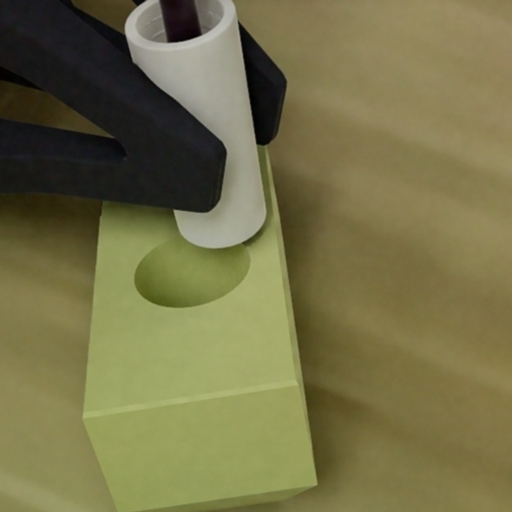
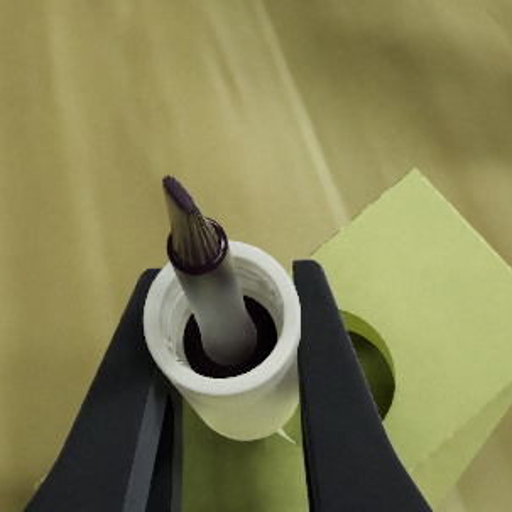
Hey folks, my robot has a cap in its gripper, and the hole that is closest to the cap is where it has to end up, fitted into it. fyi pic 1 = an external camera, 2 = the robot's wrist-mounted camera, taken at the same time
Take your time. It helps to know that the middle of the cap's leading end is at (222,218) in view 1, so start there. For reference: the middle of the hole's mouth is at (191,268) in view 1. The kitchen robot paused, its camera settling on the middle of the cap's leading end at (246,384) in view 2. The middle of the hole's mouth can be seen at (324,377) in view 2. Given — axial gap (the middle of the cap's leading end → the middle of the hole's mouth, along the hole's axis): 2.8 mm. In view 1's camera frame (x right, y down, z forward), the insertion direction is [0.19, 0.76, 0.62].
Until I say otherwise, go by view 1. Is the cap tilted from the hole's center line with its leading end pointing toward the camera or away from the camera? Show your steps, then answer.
If it were straight, the cap would be seen about 55° from end-on
It's seen about 49° from end-on
Its back end leans 55 - 49 = 6° toward the camera, so its leading end points away from the camera
Answer: Away
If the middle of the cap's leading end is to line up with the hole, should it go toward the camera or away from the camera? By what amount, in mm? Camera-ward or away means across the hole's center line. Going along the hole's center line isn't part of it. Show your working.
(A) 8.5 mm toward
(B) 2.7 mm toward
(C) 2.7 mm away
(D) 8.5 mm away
Leading end at (222,218), hole at (191,268)
Gap along the axis ≈ 2.8 mm
Pushed straight in, it lands at (224,230)
Its miss has a component of 29.0 px away from the camera
Scale that way ≈ 3.41 px/mm
Offset = 29.0 / 3.41 = 8.5 mm
Answer: A
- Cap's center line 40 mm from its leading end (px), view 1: (180,21)
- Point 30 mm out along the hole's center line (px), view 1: (153,118)
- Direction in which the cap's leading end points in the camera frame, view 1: [0.16, 0.70, 0.69]
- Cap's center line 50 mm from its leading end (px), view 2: (212,292)
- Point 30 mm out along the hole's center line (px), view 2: (308,350)
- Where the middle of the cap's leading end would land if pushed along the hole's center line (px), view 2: (249,386)
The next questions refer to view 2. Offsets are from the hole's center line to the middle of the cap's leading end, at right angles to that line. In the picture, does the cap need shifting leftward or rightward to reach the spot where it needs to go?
It needs shifting rightward.
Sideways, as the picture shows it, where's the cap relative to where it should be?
Too far left
